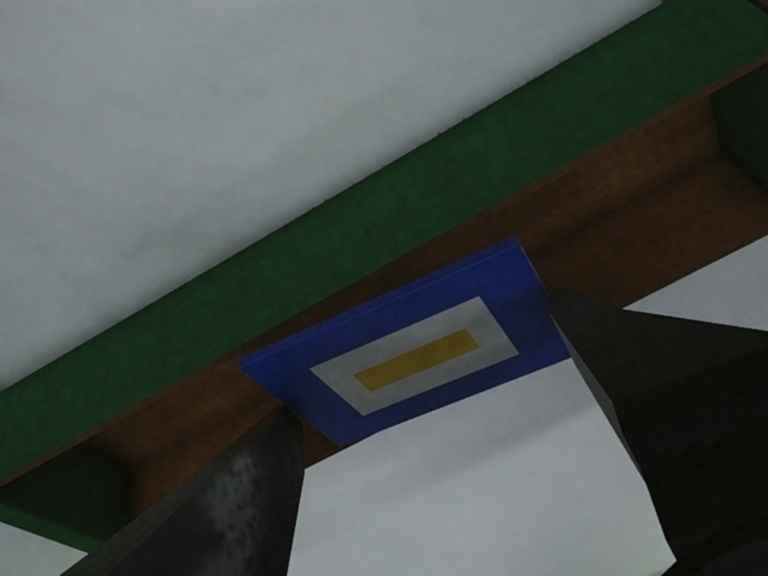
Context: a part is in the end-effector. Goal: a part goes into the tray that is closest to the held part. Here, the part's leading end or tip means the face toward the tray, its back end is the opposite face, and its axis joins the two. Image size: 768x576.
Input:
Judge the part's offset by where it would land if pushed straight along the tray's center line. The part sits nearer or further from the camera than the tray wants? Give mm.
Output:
Nearer, 9.1 mm.

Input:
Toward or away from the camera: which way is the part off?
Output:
Toward the camera

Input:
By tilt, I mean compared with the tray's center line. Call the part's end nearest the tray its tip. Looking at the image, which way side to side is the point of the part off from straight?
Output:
Right

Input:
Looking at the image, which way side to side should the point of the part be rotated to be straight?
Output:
Left

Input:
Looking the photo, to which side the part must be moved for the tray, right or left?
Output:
Left

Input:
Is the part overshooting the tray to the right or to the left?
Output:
right
